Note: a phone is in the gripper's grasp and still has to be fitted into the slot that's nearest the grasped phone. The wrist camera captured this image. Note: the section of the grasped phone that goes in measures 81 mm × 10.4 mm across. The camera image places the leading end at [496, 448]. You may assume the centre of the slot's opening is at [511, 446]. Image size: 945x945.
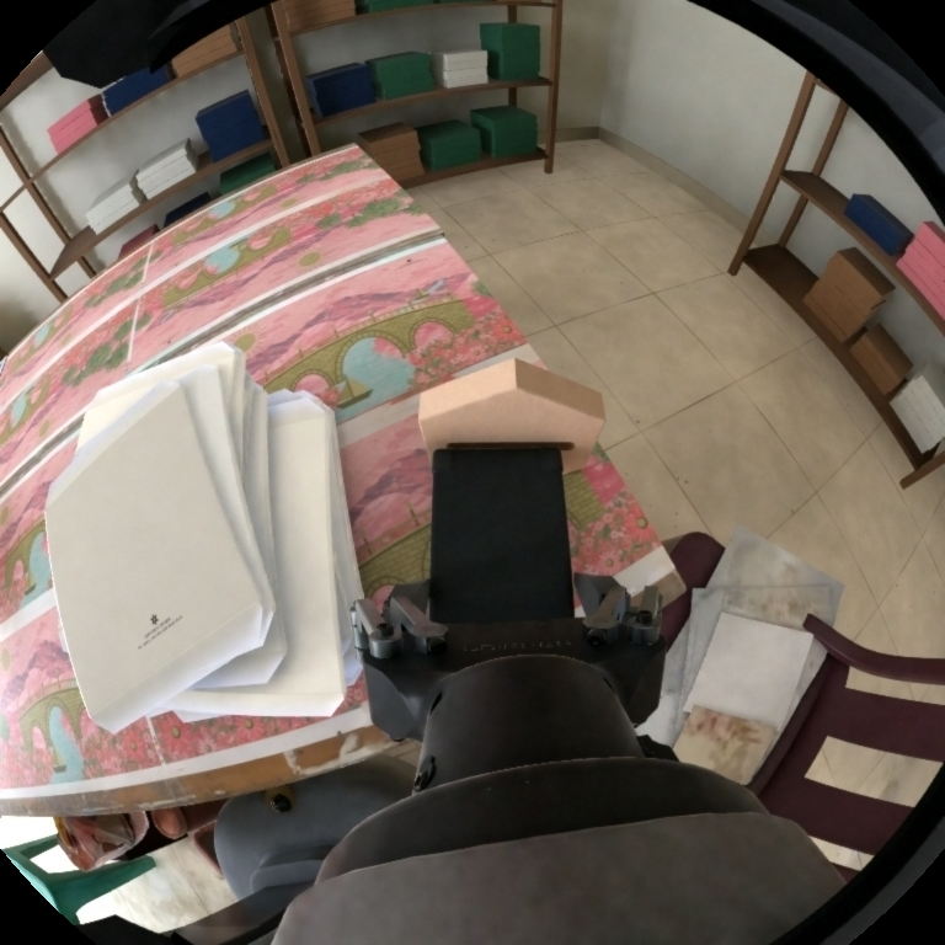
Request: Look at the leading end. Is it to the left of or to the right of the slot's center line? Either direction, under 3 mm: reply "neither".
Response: Left
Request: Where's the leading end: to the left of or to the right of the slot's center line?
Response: Left
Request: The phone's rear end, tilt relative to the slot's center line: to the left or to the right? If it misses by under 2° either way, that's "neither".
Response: neither
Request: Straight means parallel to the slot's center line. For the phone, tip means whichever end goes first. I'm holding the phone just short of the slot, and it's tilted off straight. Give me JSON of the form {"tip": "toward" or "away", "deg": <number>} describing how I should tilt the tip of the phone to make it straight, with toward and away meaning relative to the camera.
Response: {"tip": "toward", "deg": 2}
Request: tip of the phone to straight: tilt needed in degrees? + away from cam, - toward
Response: -2°
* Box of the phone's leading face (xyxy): [433, 444, 559, 453]
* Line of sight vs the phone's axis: 60°
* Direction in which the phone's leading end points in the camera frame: [-0.01, -0.89, 0.45]
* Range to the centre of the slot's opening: 26.3 cm
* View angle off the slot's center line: 62°
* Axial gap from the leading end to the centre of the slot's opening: 1.7 mm
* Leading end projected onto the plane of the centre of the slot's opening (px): [496, 446]
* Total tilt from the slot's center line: 2°
